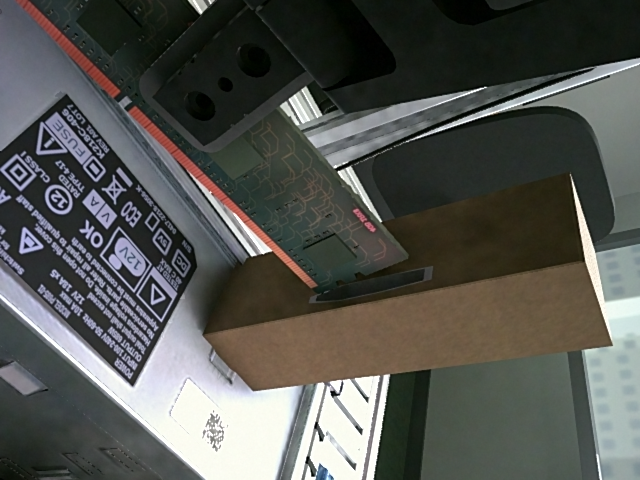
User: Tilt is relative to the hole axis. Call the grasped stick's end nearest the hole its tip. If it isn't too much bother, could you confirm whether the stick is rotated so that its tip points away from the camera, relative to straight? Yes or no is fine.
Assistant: No

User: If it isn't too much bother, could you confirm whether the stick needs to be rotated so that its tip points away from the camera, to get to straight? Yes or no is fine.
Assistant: Yes

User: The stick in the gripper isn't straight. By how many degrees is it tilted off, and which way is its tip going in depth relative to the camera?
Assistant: 4°, tip toward the camera

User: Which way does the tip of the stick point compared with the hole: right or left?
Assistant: Right

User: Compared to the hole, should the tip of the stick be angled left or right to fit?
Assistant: Left.

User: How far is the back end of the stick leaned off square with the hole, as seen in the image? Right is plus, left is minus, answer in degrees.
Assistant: -10°
